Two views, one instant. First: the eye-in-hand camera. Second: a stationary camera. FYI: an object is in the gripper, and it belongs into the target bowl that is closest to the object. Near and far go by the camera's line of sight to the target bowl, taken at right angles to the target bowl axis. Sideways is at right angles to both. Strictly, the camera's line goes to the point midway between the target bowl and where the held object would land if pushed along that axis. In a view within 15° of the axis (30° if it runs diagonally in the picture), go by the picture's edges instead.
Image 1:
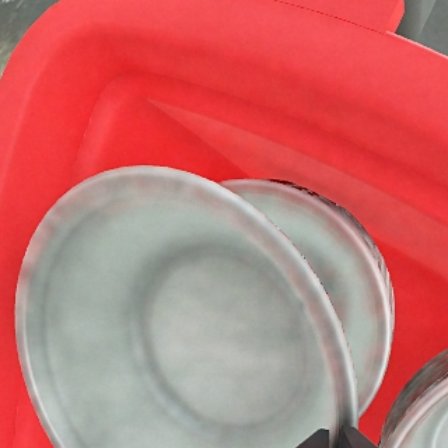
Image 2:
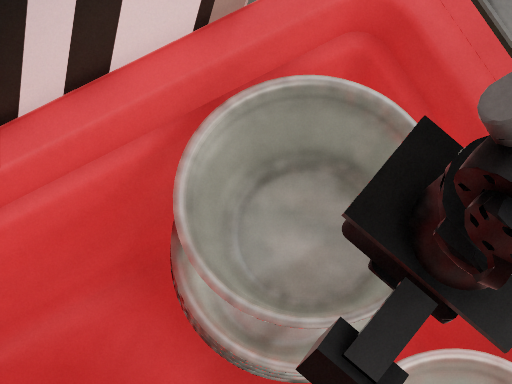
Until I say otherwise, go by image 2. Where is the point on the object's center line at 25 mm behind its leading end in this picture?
(308, 218)
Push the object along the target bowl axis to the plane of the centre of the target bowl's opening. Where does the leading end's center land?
(299, 251)
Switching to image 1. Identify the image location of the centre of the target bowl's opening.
(240, 330)
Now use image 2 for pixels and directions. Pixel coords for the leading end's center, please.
(307, 234)
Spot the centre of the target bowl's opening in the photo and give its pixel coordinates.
(297, 250)
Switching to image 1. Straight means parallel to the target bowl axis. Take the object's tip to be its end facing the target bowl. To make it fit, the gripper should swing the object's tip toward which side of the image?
Left
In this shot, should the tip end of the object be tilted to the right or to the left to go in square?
It should be tilted to the left.
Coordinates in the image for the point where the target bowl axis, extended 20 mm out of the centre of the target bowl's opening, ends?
(224, 340)
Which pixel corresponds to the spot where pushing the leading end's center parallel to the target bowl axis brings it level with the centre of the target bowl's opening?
(242, 330)
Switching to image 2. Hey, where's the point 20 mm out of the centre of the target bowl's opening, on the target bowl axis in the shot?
(303, 238)
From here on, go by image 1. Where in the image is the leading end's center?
(220, 343)
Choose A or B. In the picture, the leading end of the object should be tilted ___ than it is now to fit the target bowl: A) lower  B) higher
A
